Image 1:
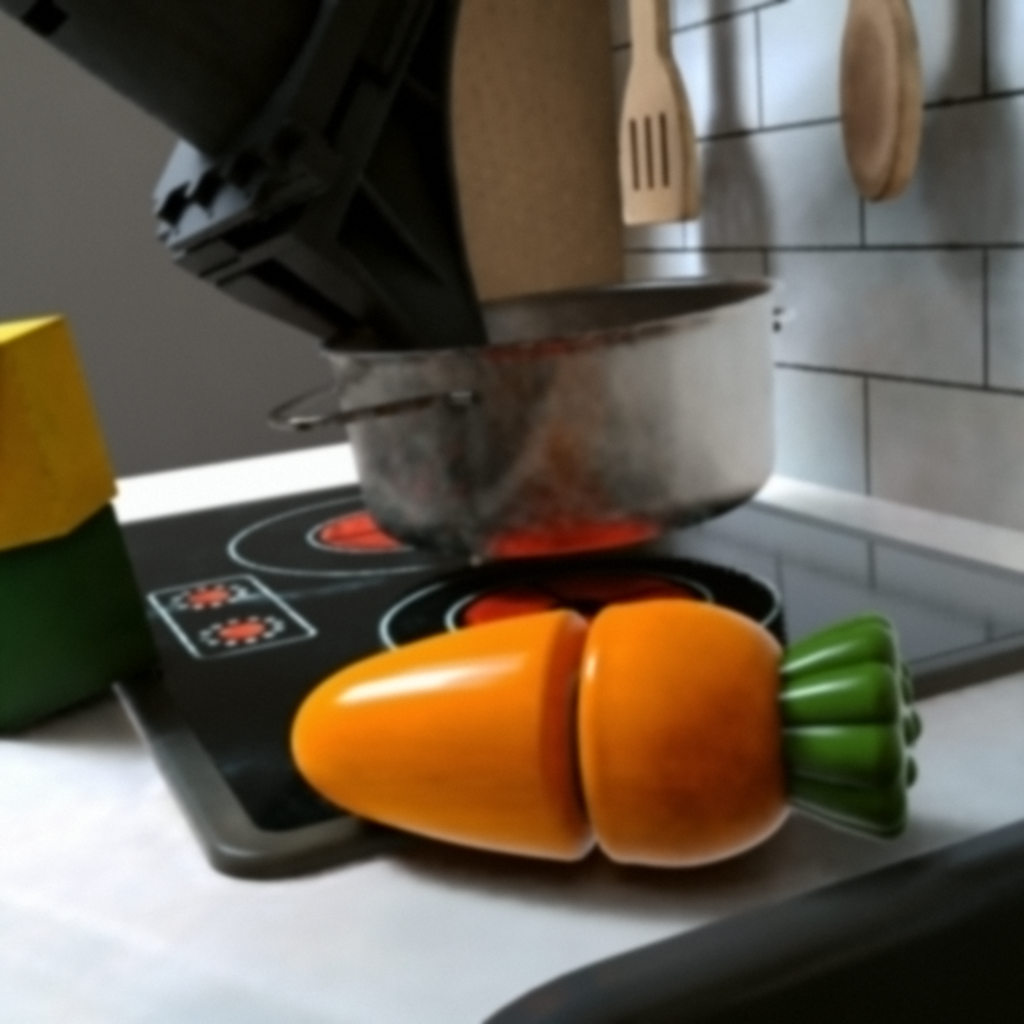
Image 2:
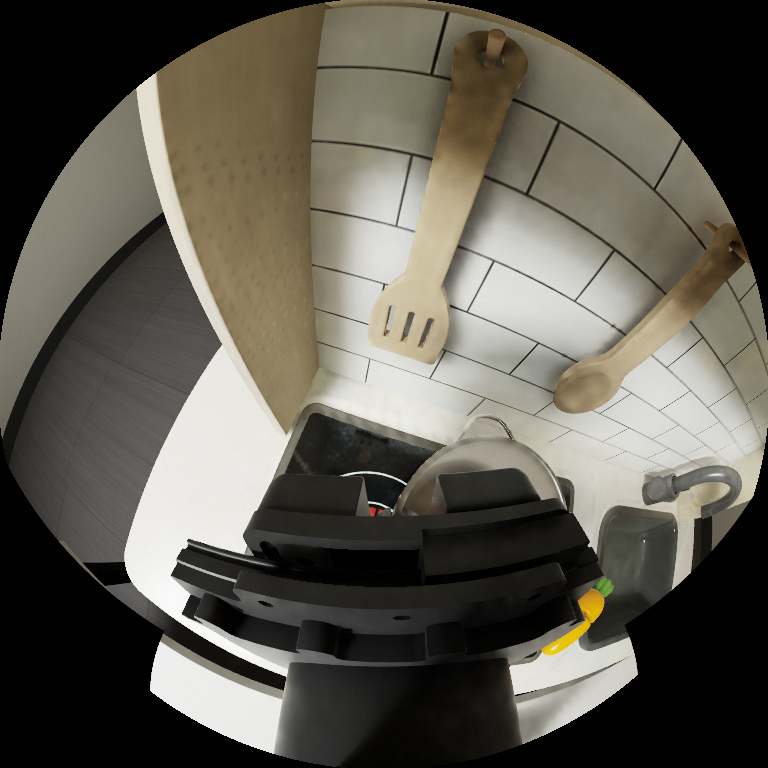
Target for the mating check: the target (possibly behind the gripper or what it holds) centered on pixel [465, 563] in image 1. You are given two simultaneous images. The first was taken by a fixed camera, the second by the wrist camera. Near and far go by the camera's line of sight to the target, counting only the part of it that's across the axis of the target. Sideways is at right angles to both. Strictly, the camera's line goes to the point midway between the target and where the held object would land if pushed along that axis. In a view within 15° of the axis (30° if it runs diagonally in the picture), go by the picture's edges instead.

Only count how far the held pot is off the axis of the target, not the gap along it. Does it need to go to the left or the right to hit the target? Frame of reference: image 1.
left

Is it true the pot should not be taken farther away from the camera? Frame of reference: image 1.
Yes

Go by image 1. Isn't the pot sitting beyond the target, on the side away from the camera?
Yes

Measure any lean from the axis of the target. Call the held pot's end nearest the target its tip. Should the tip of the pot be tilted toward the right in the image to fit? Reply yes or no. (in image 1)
no

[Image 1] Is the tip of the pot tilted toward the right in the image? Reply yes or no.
yes
